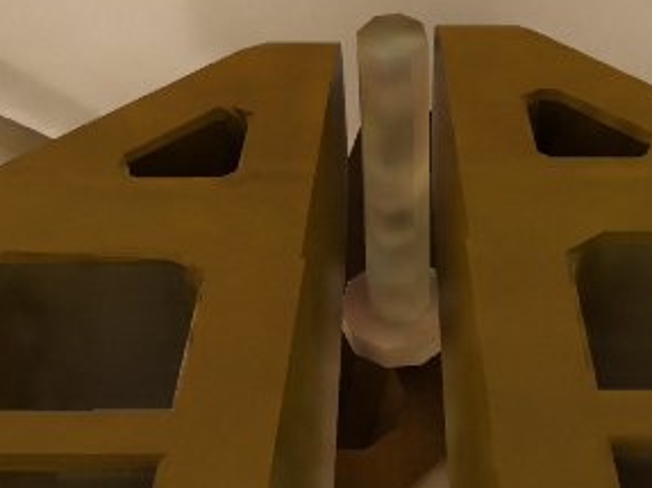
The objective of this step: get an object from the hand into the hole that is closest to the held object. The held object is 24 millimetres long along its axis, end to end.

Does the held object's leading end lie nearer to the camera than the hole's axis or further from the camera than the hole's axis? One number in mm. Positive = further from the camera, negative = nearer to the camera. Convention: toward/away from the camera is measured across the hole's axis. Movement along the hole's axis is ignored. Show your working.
Leading end at x=398, y=324, hole at x=342, y=394
Gap along the axis ≈ 2.8 mm
Pushed straight in, it lands at x=393, y=349
Its miss has a component of 55.2 px further from the camera
Scale that way ≈ 13.98 px/mm
Offset = 55.2 / 13.98 = 3.9 mm
Answer: 3.9

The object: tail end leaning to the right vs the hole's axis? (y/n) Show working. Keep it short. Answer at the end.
Leading end at x=398, y=324
20 mm back along its center line: x=394, y=79
If it were straight, that would be at x=448, y=110
The difference has a component of 59.4 px to the left
At about 19.15 px/mm, that's 59.4 / 19.15 = 3.1 mm
Its tail end leans asin(3.1 / 20) = 9° that way, so its leading end points to the right
Answer: no

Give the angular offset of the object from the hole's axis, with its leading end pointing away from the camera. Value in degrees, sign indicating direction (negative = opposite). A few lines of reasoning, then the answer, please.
Leading end at x=398, y=324
20 mm back along its center line: x=394, y=79
If it were straight, that would be at x=448, y=110
The difference has a component of 22.6 px further from the camera
At about 14.23 px/mm, that's 22.6 / 14.23 = 1.6 mm
Its tail end leans asin(1.6 / 20) = 5° that way, so its leading end points nearer to the camera
Answer: -5
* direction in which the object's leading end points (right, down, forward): [0.04, 0.74, 0.67]
